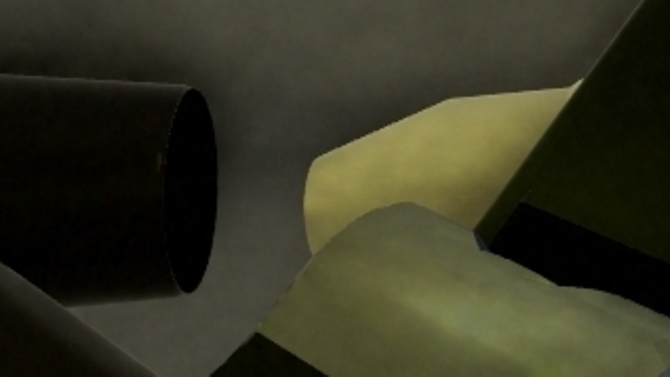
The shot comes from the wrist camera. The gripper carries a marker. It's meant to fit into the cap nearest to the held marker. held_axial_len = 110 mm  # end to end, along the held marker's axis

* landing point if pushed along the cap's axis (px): [187, 215]
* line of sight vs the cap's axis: 75°
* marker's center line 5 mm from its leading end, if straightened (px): [394, 211]
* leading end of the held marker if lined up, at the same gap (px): [324, 186]
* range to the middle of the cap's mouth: 9.4 cm
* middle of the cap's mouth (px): [188, 189]
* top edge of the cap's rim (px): [190, 88]
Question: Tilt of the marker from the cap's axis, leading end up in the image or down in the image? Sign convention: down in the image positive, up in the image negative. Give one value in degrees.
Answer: 3
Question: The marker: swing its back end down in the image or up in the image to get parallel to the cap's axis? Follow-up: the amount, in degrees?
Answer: down, 3°
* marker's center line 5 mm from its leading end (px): [391, 207]
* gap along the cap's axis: 0.99 cm
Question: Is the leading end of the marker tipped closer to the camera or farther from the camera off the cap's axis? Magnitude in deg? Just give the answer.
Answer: farther, 11°
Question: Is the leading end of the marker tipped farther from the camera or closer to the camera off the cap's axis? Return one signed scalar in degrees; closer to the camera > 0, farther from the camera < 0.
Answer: -11
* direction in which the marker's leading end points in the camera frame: [-0.97, 0.12, 0.23]
